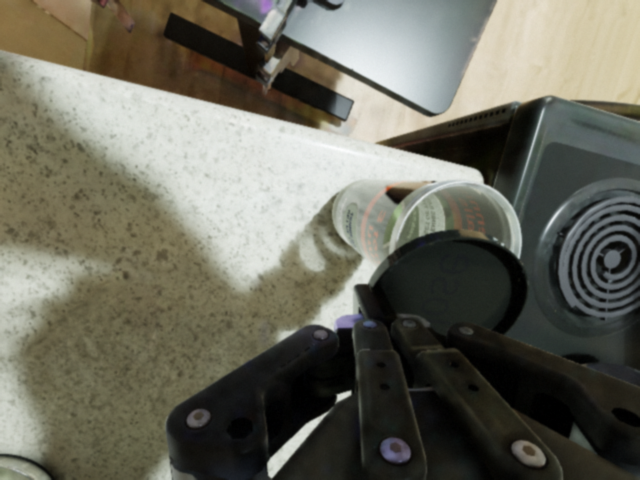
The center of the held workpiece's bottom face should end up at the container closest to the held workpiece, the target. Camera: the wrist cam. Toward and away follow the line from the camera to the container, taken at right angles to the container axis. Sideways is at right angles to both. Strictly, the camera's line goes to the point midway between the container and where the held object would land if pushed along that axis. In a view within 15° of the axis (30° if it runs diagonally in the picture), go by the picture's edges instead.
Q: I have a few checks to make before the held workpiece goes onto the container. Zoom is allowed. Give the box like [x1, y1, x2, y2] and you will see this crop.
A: [270, 100, 640, 470]
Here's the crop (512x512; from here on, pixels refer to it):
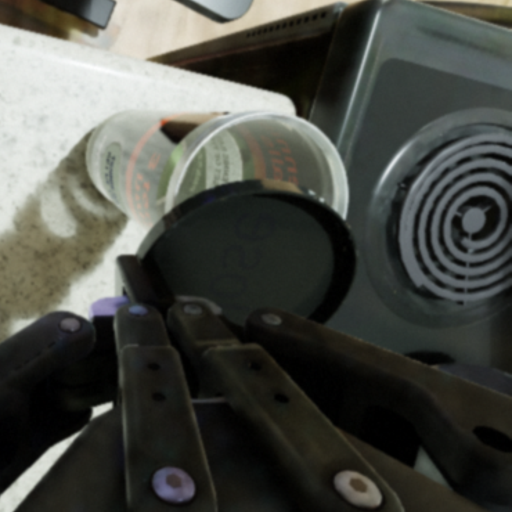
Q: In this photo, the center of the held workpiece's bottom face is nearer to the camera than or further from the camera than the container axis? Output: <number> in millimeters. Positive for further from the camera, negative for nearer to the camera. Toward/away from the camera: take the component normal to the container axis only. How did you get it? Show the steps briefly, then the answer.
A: Leading end at (236, 272), container at (262, 208)
Gap along the axis ≈ 20.9 mm
Pushed straight on, it lands at (211, 255)
Its miss has a component of 20.9 px nearer to the camera
Scale that way ≈ 2.28 px/mm
Offset = 20.9 / 2.28 = 9.2 mm
Answer: -9.2
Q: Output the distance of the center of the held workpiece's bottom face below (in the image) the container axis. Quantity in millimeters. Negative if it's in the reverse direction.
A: 25.9
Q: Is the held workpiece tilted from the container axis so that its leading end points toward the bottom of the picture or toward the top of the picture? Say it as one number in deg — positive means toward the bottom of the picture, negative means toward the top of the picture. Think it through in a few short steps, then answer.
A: Leading end at (236, 272)
10 mm back along its center line: (246, 291)
If it were straight, that would be at (250, 283)
The difference has a component of 9.9 px toward the bottom of the picture
At about 2.95 px/mm, that's 9.9 / 2.95 = 3.4 mm
Its rear end leans asin(3.4 / 10) = 20° that way, so its leading end points toward the top of the picture
Answer: -20
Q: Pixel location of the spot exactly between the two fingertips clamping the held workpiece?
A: (131, 279)
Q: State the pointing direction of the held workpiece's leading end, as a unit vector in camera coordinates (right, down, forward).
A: [-0.04, -0.50, 0.87]
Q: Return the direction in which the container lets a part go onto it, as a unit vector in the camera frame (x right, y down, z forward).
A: [-0.14, -0.18, 0.97]
